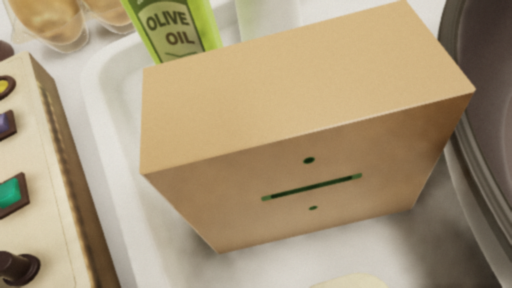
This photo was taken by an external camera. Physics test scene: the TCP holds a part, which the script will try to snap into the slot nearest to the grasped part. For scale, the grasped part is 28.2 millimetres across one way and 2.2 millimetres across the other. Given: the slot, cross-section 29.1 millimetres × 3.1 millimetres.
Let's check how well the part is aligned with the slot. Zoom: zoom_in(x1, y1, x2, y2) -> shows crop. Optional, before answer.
zoom_in(210, 78, 420, 288)
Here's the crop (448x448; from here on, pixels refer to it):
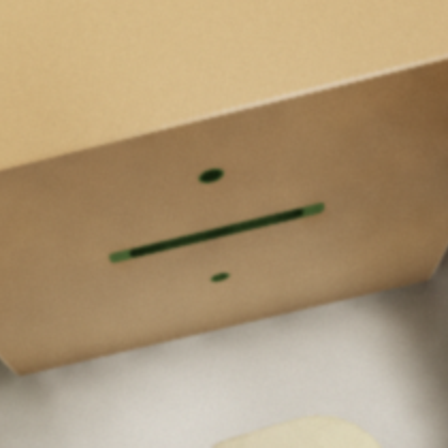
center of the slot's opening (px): (216, 233)
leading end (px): (264, 429)
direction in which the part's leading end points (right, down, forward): [-0.15, -0.73, 0.67]
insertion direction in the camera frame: [-0.17, -0.80, 0.58]
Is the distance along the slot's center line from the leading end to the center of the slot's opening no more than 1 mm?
no
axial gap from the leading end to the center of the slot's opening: 31 mm
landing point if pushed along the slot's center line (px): (205, 230)
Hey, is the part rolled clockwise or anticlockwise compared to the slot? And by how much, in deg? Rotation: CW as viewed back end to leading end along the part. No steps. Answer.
11.5° anticlockwise
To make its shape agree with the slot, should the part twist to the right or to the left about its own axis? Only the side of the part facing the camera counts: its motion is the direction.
right
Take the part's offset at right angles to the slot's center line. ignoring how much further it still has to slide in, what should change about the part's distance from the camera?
make it farther
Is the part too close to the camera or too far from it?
Too close
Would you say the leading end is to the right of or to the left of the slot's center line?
left
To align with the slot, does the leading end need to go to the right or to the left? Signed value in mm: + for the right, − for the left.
+2
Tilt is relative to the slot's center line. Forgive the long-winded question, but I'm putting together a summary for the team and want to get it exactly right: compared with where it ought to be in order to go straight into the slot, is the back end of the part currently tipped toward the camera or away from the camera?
Toward
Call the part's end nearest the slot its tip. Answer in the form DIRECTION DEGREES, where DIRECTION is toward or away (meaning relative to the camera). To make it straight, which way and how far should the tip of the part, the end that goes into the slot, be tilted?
toward 6.7
